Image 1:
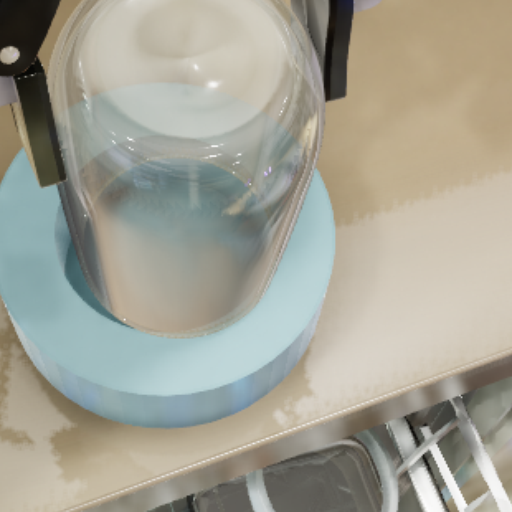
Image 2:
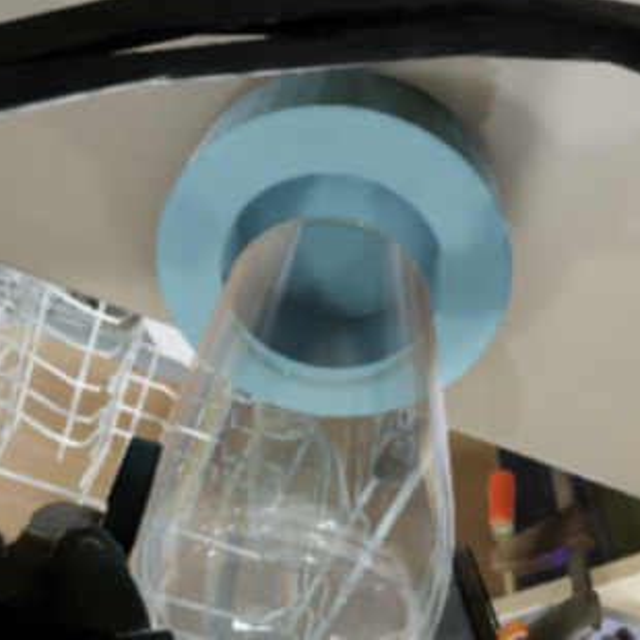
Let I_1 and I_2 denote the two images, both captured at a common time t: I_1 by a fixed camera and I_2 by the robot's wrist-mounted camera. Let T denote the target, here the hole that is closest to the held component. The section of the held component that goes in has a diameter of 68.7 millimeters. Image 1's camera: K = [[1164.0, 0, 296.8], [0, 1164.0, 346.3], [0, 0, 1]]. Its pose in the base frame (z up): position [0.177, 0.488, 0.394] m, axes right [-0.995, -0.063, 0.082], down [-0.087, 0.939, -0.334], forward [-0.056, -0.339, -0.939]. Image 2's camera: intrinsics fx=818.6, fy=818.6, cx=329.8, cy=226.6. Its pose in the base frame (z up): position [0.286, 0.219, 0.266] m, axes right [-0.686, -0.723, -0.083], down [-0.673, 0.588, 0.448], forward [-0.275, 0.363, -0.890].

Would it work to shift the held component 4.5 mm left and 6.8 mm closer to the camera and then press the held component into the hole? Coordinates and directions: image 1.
Not yet. That move goes the wrong way. Swing the held component's tail end 2 deg farther from the camera, pivoting on its leading end. Move the held component 4.5 mm left and 6.8 mm farther from the camera. Then slide it straight in.
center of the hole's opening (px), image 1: (164,230)
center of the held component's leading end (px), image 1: (179,244)
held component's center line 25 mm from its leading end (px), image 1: (180,213)
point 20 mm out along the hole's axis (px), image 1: (163,203)
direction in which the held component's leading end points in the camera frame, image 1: [-0.12, 0.30, 0.95]
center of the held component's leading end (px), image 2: (328,304)
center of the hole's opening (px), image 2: (331,276)
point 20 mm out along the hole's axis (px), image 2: (325,310)
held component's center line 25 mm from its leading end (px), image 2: (321,352)
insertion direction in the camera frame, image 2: [0.08, -0.45, 0.89]
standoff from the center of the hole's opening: 3.6 mm
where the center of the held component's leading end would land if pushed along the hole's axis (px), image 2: (329,298)
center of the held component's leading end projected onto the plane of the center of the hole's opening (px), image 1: (179,248)
